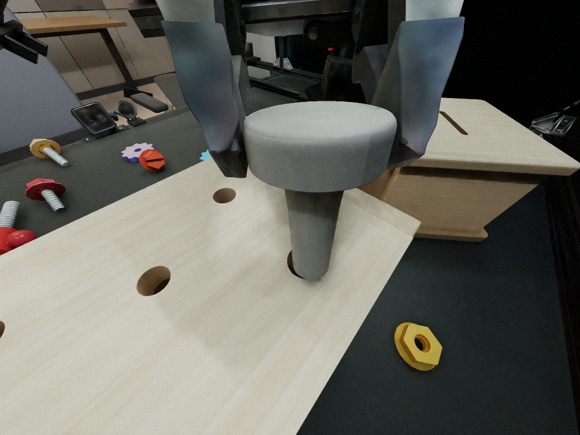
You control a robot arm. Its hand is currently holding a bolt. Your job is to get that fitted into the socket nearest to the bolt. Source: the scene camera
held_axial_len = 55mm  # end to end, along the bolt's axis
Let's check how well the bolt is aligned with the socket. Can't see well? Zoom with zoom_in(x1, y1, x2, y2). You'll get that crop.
zoom_in(170, 90, 400, 320)
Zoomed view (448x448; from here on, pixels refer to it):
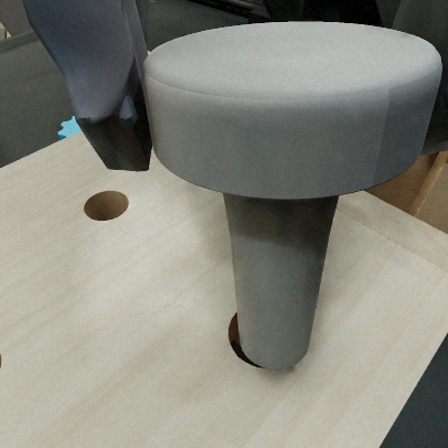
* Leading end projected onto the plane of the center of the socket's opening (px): (272, 345)
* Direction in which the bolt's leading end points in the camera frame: [0.04, 0.77, 0.64]
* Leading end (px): (274, 339)
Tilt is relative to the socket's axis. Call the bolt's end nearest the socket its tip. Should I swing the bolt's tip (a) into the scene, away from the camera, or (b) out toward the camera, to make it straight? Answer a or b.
a
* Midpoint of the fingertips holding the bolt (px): (292, 146)
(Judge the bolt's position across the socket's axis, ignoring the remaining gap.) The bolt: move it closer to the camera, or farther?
Farther
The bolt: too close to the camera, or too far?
Too close
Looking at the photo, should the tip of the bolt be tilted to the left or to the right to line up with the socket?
To the left.
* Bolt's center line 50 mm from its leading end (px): (284, 92)
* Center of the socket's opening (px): (264, 332)
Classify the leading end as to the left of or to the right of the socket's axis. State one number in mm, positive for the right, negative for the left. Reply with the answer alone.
2
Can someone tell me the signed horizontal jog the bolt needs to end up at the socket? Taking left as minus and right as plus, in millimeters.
-2 mm
